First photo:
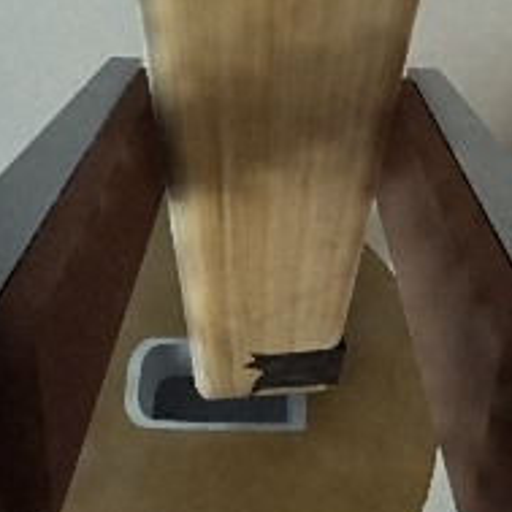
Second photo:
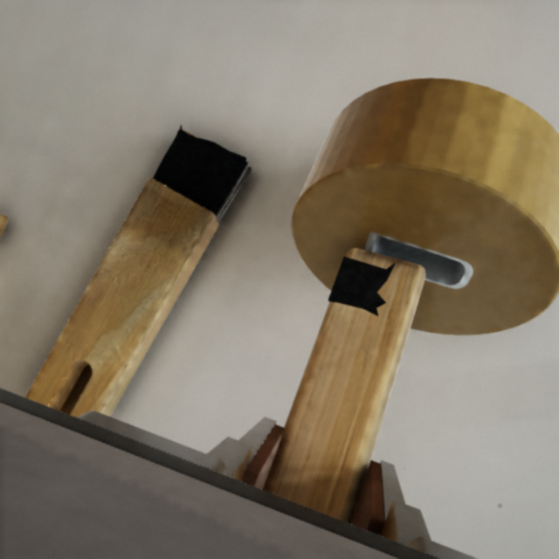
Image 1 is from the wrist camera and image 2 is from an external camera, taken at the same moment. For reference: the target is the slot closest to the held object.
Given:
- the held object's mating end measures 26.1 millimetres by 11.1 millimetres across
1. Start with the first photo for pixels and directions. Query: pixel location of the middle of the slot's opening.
(216, 381)
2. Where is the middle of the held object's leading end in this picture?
(263, 370)
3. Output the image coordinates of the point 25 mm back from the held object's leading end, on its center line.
(266, 311)
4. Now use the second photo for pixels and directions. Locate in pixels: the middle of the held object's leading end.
(387, 262)
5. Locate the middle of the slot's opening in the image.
(417, 262)
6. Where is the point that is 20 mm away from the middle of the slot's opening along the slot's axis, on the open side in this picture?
(401, 313)
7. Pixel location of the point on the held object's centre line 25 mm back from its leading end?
(364, 330)
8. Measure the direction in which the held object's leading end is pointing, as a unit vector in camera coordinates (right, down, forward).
[0.34, -0.85, 0.40]
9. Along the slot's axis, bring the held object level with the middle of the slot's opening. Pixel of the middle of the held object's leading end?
(389, 256)
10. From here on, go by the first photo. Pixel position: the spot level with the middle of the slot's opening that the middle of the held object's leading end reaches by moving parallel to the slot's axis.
(263, 373)
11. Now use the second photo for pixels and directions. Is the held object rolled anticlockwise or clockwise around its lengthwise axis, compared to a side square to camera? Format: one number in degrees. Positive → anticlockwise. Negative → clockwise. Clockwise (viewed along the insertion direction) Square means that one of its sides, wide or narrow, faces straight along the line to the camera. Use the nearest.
5
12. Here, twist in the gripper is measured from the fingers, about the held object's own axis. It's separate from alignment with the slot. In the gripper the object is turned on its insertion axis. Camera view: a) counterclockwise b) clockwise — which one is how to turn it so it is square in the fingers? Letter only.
b
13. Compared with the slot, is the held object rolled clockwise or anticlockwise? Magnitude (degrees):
5° anticlockwise
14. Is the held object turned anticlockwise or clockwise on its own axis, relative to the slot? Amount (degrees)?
5° anticlockwise
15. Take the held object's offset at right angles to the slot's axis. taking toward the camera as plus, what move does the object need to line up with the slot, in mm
+1 mm
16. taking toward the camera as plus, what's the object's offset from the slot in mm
-1 mm
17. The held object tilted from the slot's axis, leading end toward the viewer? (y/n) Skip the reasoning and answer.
Yes
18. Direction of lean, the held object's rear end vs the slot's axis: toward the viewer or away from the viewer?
Away
